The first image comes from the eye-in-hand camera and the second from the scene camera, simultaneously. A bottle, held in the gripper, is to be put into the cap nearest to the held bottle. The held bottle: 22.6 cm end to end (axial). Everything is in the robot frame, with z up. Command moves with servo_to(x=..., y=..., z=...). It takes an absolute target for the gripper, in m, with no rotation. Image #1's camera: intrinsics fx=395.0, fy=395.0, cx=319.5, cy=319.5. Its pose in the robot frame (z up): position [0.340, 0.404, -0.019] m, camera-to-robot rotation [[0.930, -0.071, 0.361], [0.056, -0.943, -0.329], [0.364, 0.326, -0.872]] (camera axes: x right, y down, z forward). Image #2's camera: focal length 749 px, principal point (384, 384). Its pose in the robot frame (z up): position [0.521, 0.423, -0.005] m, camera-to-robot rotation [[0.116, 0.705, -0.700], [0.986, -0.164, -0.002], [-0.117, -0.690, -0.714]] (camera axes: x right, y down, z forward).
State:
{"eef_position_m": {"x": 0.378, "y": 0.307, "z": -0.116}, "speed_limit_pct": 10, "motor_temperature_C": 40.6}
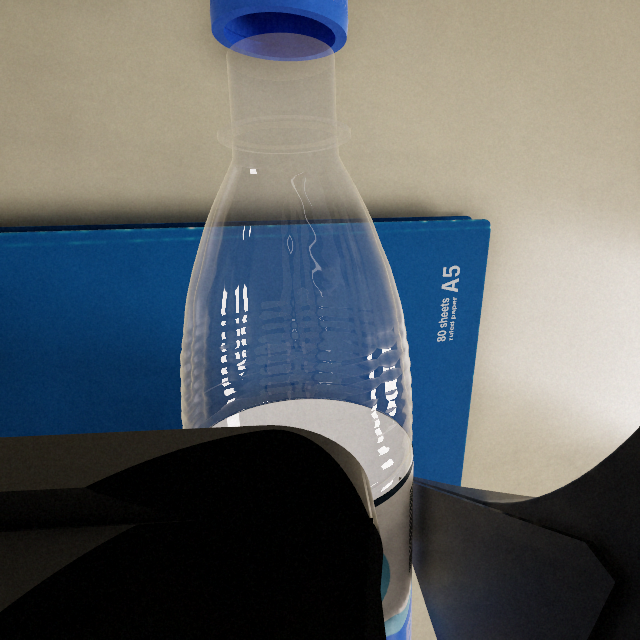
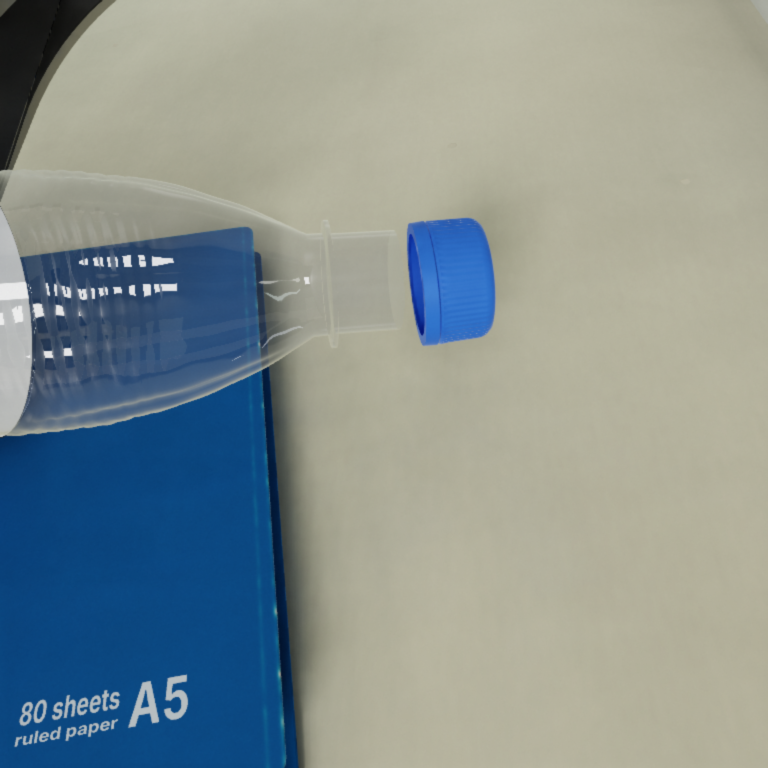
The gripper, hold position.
servo_to(x=0.378, y=0.307, z=-0.116)

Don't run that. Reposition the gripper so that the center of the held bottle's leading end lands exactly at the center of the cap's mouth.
servo_to(x=0.378, y=0.312, z=-0.118)
